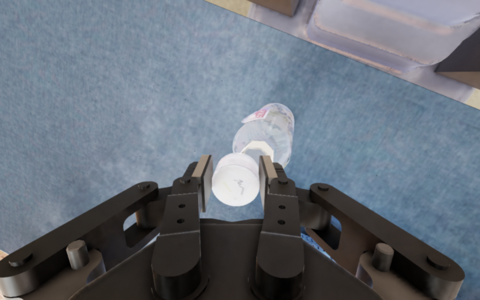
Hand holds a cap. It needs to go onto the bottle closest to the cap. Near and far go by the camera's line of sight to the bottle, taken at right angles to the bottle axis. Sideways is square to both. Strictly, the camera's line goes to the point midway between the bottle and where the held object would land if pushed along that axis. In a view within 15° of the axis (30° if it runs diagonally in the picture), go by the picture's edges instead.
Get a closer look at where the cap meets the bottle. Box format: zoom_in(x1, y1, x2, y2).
zoom_in(180, 130, 280, 230)
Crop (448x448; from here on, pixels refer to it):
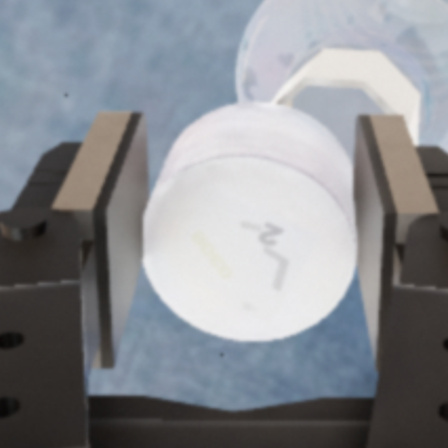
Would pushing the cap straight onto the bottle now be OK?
No. Swing the cap's tail end 10° to the left, pivoting on its leading end. Move the cap 8 mm to the right and 9 mm nearer to the camera. Then slide it straight on.
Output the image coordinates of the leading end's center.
[259, 188]
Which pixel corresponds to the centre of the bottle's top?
[332, 148]
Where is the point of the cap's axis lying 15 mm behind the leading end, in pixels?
[250, 232]
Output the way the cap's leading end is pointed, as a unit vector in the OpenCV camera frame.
[0.08, -0.37, 0.92]
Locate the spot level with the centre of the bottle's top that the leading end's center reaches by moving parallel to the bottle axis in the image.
[271, 168]
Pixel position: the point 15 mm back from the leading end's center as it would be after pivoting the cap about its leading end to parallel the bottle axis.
[236, 226]
